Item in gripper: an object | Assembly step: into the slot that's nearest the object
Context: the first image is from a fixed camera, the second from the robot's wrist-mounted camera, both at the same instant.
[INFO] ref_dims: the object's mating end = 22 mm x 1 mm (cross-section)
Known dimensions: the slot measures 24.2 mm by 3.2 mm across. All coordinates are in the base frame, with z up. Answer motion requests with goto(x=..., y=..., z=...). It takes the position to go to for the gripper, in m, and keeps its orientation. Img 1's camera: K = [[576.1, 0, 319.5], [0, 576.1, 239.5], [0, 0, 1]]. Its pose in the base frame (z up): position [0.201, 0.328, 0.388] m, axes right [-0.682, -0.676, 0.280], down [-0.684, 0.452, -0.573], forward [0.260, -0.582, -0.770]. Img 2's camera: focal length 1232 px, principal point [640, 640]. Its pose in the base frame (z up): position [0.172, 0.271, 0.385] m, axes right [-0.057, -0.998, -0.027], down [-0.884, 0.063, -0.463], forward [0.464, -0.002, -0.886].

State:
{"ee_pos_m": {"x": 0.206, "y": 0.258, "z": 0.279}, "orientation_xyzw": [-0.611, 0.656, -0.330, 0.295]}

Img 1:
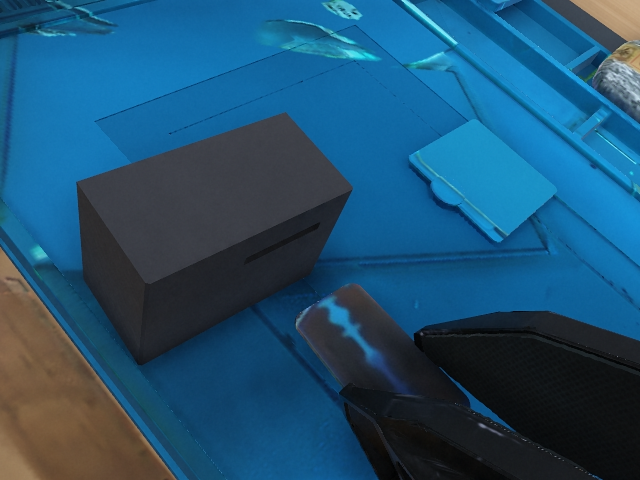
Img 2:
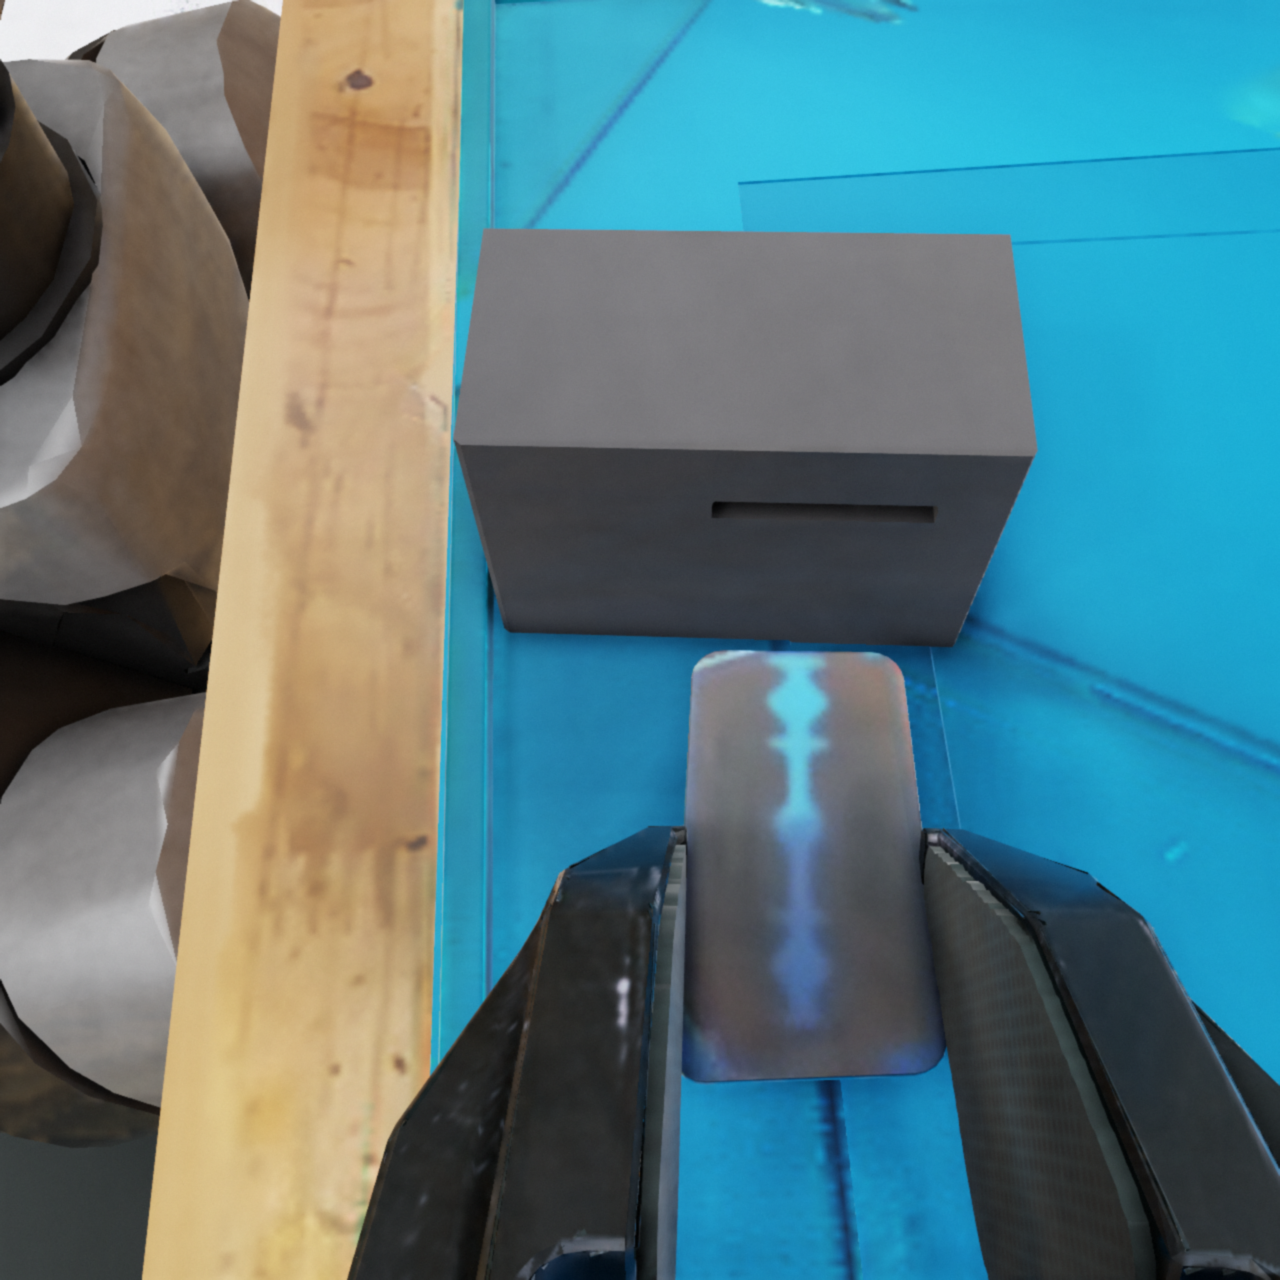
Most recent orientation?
[-0.611, 0.656, -0.330, 0.295]
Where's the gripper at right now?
{"x": 0.206, "y": 0.258, "z": 0.279}
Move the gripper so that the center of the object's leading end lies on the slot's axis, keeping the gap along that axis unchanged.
goto(x=0.206, y=0.255, z=0.275)
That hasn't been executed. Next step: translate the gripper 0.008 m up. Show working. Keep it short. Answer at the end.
Now at {"x": 0.206, "y": 0.258, "z": 0.279}
Move by {"x": 0.000, "y": 0.000, "z": 0.008}
x: 0.206 + 0.000 = 0.206
y: 0.258 + 0.000 = 0.258
z: 0.279 + 0.008 = 0.287
Final answer: goto(x=0.206, y=0.258, z=0.287)
